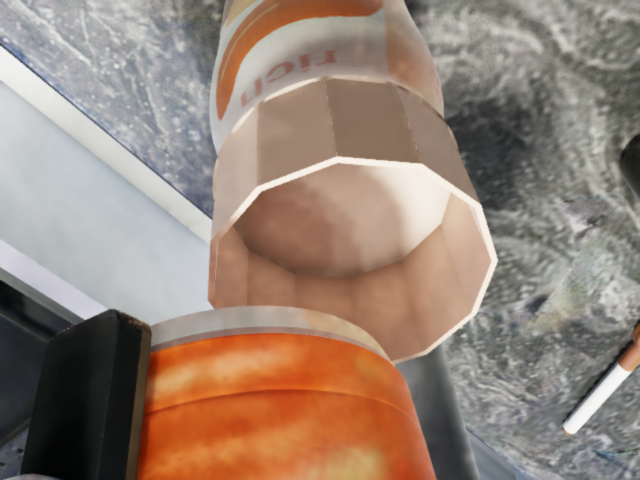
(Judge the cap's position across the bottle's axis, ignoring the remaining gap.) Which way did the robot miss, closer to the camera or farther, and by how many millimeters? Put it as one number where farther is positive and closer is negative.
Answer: +14.0 mm
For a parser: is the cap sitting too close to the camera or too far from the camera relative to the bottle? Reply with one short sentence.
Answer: It is too far from the camera.
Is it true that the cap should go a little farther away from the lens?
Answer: No
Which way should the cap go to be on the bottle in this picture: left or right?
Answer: right
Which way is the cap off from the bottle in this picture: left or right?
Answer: left
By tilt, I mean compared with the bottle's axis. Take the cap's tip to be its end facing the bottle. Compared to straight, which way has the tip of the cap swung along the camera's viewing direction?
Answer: Toward the camera
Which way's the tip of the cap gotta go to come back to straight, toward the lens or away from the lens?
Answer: Away
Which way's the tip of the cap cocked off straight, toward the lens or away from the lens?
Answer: Toward
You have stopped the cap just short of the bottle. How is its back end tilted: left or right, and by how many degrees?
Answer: Right, 6°
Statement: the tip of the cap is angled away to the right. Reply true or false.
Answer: false
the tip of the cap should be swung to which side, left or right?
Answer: right
